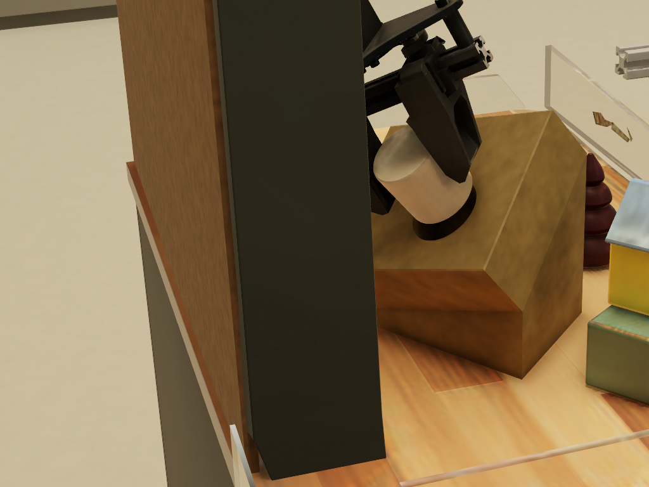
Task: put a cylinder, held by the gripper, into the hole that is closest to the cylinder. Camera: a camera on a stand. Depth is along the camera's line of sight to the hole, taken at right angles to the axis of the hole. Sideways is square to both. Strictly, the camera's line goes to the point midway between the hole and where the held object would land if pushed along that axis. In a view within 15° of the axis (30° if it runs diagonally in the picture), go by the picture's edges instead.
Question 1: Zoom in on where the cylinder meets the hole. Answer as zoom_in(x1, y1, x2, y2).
zoom_in(340, 120, 510, 290)
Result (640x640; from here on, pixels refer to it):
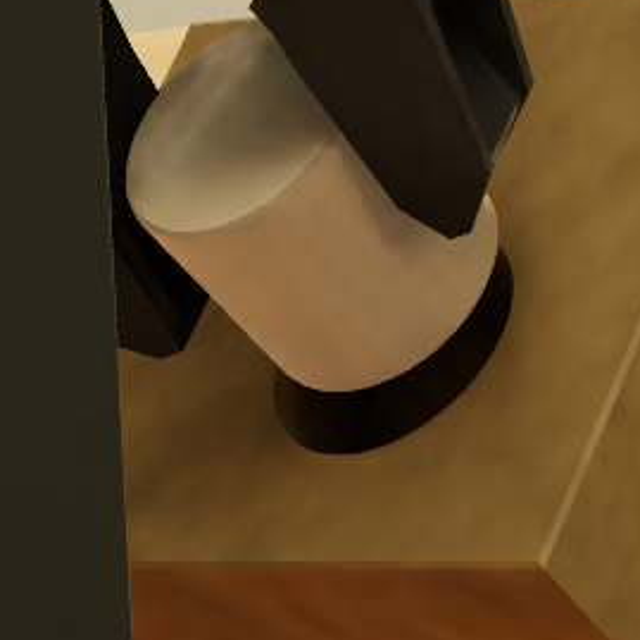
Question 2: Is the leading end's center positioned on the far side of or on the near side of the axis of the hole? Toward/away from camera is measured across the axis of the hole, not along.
far side
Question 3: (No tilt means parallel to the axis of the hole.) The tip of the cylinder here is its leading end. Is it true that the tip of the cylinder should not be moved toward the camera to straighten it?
No
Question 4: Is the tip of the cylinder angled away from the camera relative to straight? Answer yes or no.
yes
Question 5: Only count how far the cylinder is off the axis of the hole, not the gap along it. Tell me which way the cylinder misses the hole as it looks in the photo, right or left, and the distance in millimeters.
Right, 3.6 millimeters
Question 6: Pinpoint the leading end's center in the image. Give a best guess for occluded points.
(387,284)
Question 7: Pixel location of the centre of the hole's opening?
(391,338)
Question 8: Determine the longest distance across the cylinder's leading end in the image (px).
268 px
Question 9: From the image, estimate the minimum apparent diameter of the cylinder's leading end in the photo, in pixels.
169 px
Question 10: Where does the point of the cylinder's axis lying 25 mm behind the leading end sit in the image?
(261,149)
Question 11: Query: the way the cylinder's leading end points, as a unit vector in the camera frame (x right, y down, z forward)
[0.58, 0.55, 0.60]
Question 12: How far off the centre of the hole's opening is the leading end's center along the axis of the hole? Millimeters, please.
3.5 mm
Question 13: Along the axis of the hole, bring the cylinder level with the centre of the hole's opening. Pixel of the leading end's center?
(404,303)
